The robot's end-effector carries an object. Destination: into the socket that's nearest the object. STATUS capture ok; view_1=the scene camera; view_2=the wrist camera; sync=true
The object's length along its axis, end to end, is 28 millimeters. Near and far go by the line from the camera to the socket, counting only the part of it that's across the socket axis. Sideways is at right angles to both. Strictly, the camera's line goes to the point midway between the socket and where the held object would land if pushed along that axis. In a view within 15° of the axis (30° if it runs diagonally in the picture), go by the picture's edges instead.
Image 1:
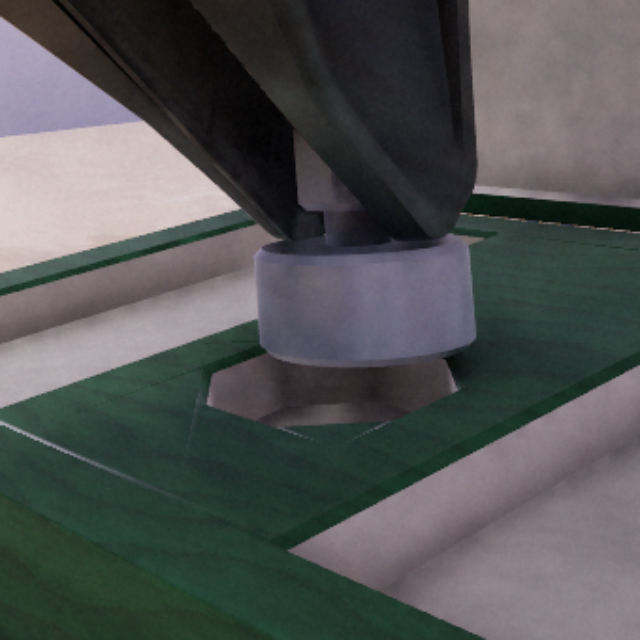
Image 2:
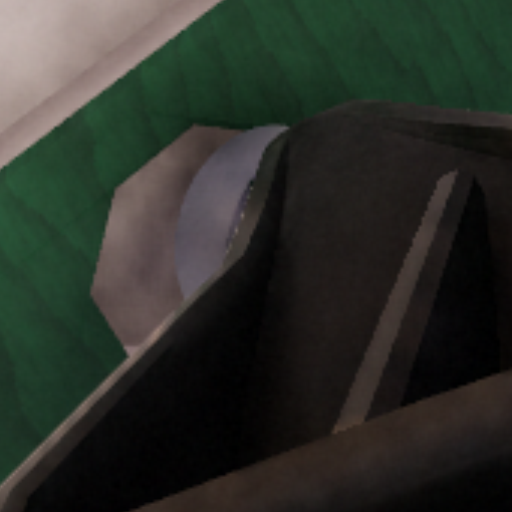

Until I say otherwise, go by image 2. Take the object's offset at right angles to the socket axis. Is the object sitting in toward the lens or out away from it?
out
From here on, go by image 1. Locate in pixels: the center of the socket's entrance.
(328, 375)
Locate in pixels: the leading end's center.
(367, 346)
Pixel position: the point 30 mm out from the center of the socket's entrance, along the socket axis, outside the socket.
(304, 128)
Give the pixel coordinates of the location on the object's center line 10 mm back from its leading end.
(360, 263)
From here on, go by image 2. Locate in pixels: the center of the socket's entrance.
(212, 250)
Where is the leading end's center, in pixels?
(262, 232)
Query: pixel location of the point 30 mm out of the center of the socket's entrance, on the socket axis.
(358, 335)
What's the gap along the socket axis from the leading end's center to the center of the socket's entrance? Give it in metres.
0.0022 m
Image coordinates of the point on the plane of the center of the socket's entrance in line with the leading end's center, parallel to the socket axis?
(252, 226)
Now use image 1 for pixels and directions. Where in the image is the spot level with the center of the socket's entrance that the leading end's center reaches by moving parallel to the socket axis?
(368, 363)
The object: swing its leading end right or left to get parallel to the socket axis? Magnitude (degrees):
Right, 1 degree
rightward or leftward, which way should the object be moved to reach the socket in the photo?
leftward
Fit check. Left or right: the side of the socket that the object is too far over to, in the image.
Right
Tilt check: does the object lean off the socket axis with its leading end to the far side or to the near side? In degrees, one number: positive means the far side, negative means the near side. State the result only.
-7
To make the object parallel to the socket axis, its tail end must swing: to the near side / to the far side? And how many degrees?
Near side, 7 degrees
